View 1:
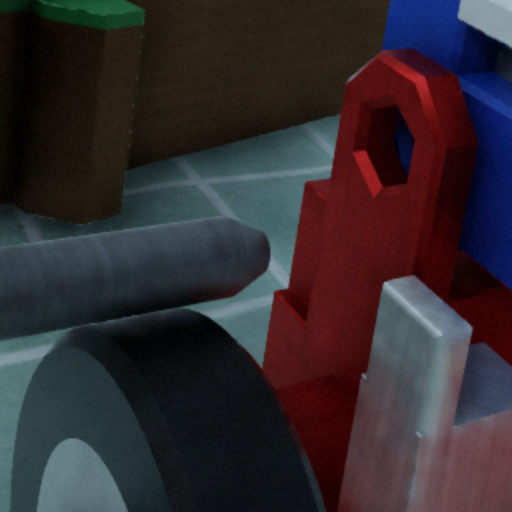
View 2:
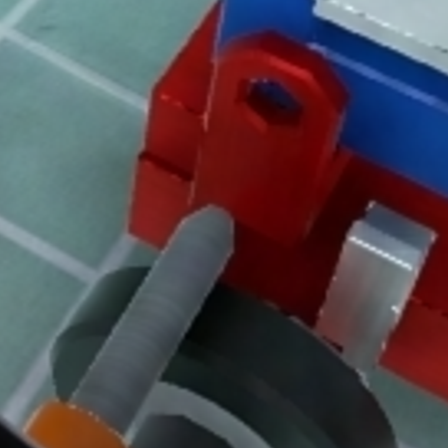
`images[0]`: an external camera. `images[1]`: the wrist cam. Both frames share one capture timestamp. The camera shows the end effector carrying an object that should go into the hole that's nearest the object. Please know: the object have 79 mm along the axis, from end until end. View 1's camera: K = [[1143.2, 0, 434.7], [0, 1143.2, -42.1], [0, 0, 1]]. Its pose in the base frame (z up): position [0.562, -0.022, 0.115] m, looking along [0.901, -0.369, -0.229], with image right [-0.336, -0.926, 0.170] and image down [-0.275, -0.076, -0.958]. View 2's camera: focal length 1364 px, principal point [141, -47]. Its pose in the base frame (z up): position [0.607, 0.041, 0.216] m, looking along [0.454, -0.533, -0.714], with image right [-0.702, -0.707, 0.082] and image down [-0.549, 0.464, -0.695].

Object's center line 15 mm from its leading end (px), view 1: [121, 273]
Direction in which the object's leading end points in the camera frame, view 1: [0.78, 0.01, 0.62]
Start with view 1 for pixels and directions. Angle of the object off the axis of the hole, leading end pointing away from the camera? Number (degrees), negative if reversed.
1
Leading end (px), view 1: [261, 250]
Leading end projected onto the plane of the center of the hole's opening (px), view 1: [367, 231]
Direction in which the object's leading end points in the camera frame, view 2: [0.47, -0.59, 0.66]
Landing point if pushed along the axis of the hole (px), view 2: [259, 151]
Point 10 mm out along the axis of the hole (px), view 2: [238, 157]
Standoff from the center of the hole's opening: 13.1 mm
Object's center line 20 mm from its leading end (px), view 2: [152, 327]
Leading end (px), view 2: [219, 216]
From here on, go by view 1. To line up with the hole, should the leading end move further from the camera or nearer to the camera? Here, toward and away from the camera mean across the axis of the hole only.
Nearer
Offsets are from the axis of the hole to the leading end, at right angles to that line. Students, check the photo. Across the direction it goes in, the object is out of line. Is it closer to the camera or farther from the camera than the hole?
Farther
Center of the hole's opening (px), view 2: [270, 108]
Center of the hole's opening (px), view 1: [382, 146]
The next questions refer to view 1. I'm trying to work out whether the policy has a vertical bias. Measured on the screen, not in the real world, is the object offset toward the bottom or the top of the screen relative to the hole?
Bottom
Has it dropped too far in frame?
Yes
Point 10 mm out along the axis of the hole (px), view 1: [301, 156]
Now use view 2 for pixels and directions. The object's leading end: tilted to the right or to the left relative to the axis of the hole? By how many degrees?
1° left
